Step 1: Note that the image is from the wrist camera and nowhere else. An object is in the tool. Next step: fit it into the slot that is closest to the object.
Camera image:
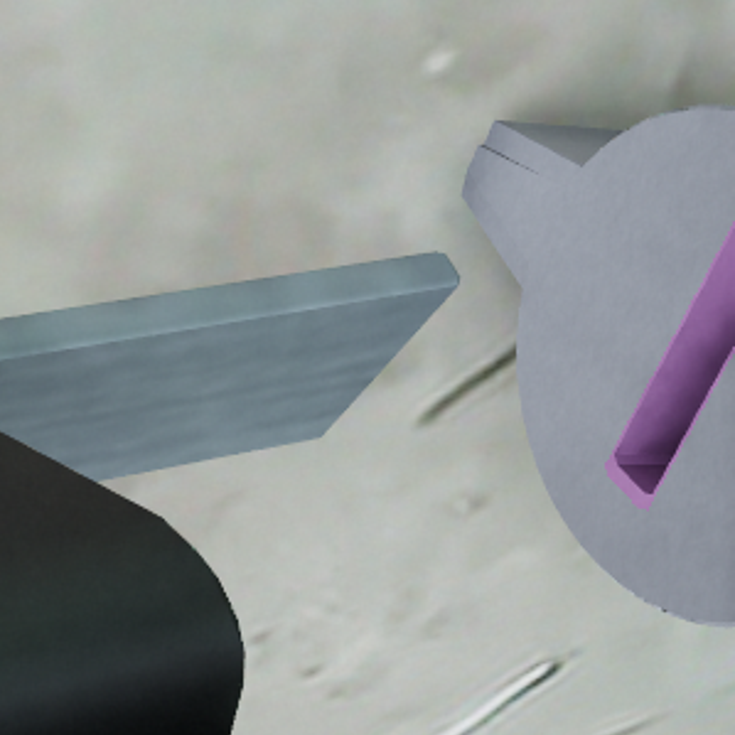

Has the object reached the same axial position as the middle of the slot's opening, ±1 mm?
No
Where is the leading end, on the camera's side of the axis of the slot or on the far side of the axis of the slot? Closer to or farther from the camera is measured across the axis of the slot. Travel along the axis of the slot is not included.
Camera's side
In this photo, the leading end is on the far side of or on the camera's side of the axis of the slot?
Camera's side
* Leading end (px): [381, 348]
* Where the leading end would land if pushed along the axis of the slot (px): [716, 356]
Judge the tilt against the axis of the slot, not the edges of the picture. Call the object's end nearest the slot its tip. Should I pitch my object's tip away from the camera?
No.
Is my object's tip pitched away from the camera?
Yes.
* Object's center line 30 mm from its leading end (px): [63, 404]
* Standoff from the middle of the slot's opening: 35.3 mm
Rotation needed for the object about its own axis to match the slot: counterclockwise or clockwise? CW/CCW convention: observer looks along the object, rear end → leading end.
Counterclockwise
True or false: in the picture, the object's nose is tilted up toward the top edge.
True
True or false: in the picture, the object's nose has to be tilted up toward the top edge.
False
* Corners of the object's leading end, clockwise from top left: [446, 246], [467, 280], [322, 440], [305, 407]
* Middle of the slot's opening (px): [693, 361]
